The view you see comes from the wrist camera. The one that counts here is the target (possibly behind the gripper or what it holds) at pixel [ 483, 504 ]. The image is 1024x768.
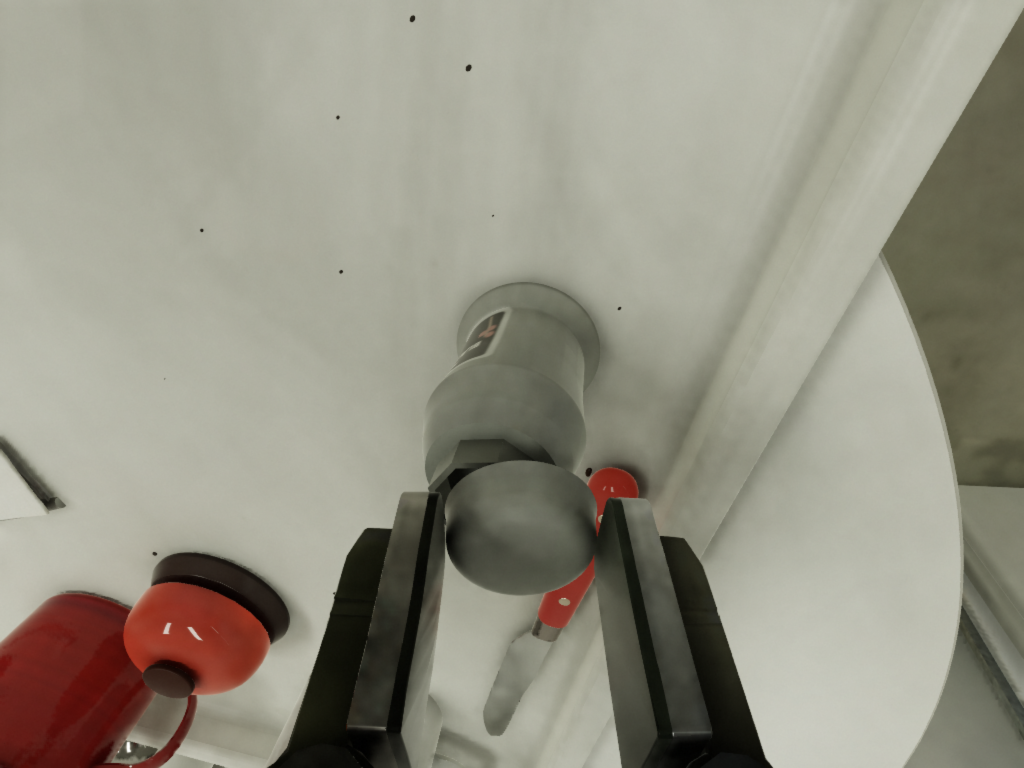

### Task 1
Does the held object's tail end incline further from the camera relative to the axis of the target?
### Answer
Yes
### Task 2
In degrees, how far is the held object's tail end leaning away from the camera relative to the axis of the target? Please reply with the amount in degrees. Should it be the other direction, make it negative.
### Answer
3
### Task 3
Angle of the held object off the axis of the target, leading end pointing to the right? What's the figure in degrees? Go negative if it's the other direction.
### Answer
-10
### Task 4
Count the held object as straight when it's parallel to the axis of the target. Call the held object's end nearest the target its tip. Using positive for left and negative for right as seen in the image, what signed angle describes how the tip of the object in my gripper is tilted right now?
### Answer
10°
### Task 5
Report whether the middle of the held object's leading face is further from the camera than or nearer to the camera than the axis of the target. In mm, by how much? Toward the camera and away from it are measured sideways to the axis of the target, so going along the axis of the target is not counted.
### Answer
Nearer, 3.2 mm
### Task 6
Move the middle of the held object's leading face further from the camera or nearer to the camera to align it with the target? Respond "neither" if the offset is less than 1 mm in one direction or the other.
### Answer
Further
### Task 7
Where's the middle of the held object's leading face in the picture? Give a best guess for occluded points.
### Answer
[520, 514]
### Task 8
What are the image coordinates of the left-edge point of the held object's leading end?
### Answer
[444, 506]
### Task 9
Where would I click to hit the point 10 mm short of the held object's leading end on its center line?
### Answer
[521, 558]
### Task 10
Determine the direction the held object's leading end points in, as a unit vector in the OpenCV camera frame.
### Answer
[0.00, -0.60, 0.80]
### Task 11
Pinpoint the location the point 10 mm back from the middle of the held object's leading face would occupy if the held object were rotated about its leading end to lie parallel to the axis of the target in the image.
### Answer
[512, 555]
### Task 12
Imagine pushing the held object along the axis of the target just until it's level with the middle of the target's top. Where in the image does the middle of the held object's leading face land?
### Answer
[523, 503]
